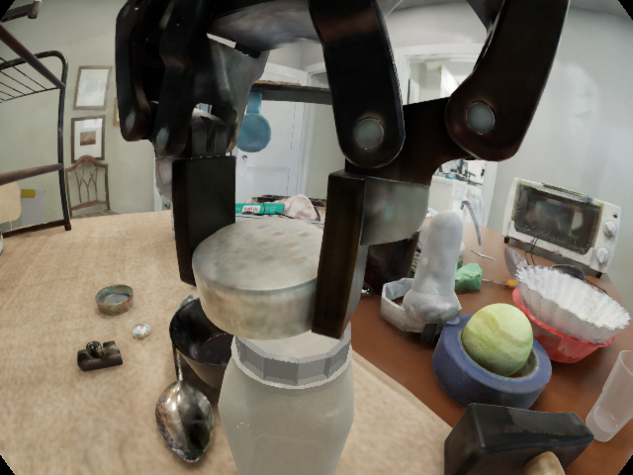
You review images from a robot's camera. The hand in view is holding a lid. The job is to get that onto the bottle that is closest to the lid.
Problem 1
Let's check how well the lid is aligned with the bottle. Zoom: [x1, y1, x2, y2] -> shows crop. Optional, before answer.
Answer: [180, 140, 470, 430]
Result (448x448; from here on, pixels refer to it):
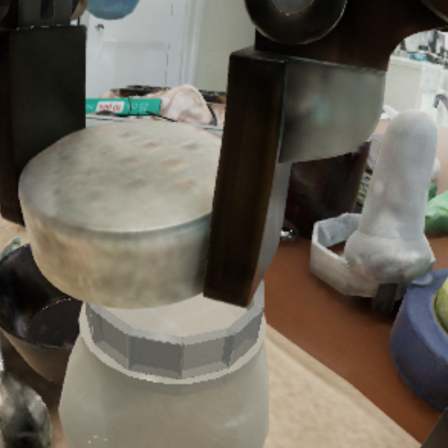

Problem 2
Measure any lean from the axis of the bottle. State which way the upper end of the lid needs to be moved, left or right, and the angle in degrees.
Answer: Right, 4 degrees

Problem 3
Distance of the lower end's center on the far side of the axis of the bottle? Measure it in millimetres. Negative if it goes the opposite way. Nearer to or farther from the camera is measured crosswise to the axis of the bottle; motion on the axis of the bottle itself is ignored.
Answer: 4.0

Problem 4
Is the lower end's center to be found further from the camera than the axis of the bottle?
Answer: yes

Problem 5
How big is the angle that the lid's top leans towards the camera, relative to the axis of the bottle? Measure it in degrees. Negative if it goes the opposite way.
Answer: 9

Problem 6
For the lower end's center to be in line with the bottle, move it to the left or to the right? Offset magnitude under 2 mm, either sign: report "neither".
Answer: right

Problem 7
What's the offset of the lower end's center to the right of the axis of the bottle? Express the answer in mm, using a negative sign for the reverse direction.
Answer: -7.5

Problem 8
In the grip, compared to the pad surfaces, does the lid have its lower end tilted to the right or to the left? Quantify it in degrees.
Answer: 0 deg
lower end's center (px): [138, 234]
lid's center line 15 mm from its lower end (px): [133, 166]
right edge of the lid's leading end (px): [243, 233]
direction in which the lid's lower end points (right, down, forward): [-0.04, 0.90, 0.44]
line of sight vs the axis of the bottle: 55 deg
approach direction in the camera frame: [-0.09, 0.95, 0.28]

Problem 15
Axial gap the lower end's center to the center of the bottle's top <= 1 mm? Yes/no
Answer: no
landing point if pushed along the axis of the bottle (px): [137, 268]
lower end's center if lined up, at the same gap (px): [177, 247]
